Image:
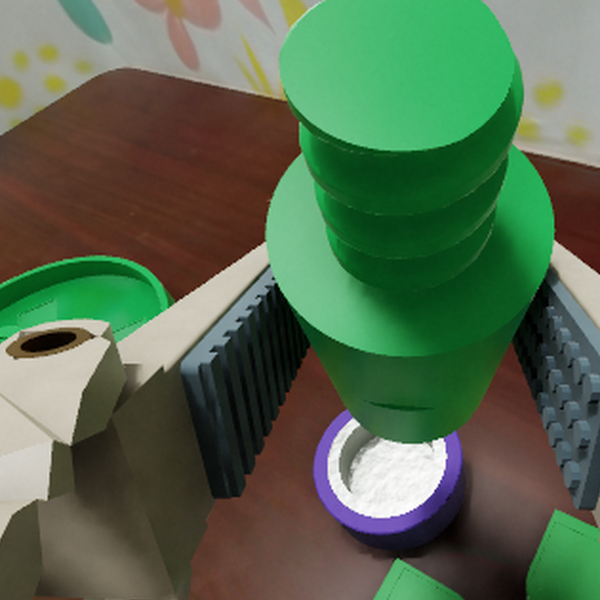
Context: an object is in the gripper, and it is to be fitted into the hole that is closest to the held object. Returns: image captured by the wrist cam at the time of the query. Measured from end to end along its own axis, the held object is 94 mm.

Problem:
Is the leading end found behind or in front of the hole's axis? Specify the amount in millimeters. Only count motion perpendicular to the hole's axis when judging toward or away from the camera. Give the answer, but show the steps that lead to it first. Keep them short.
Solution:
Leading end at [411, 369], hole at [385, 457]
Gap along the axis ≈ 85.6 mm
Pushed straight in, it lands at [443, 483]
Its miss has a component of 45.9 px toward the viewer
Scale that way ≈ 2.12 px/mm
Offset = 45.9 / 2.12 = 21.7 mm
=> In front, 21.7 mm

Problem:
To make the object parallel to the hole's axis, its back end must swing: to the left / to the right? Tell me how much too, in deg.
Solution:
Left, 2 degrees

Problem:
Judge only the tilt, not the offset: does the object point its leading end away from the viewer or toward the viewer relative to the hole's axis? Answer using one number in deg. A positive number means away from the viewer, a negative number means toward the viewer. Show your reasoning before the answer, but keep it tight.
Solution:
Leading end at [411, 369]
50 mm back along its center line: [409, 279]
If it were straight, that would be at [370, 223]
The difference has a component of 56.1 px toward the viewer
At about 3.59 px/mm, that's 56.1 / 3.59 = 15.6 mm
Its back end leans asin(15.6 / 50) = 18° that way, so its leading end points away from the viewer
=> +18

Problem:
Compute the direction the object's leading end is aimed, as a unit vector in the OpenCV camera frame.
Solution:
[0.04, 0.30, 0.95]

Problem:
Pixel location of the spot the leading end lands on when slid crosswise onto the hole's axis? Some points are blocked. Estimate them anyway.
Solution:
[328, 339]

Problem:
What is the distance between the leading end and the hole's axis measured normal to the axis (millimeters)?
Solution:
28.9 mm
